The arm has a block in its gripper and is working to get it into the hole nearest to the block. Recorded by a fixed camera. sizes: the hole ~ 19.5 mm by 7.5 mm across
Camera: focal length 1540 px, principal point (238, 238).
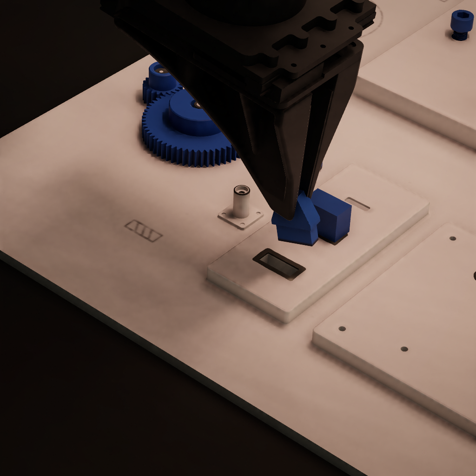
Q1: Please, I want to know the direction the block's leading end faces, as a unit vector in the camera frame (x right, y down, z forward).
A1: [0.14, 0.86, 0.50]
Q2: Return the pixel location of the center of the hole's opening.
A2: (278, 264)
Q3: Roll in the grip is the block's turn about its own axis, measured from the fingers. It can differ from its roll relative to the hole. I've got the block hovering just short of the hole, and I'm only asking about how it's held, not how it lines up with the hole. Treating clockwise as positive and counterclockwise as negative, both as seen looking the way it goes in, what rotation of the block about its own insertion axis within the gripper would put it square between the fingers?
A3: 11°
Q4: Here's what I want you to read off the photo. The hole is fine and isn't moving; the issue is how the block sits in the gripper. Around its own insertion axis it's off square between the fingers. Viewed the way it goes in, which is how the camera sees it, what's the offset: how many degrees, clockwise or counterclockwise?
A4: 11 degrees counterclockwise
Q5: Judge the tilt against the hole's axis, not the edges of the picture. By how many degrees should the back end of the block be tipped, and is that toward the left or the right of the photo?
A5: 10°, toward the right.
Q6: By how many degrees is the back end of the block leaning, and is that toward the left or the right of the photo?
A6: 10°, toward the left.
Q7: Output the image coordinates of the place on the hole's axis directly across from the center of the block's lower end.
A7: (280, 239)
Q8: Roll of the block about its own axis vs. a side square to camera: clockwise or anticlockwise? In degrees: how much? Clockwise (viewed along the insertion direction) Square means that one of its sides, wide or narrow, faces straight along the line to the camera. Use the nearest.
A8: clockwise, 32 deg
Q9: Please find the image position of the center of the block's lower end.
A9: (298, 240)
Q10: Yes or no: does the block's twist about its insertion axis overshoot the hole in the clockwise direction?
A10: No
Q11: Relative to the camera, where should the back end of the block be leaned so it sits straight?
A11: Toward the camera
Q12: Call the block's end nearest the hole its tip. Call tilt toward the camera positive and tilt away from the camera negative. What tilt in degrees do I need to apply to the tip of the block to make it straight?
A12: -7°
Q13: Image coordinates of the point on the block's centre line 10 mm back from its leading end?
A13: (295, 221)
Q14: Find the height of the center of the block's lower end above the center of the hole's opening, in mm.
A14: 15.3 mm
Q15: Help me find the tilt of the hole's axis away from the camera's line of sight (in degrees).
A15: 51 deg
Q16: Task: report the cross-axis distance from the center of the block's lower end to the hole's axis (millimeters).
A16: 8.5 mm
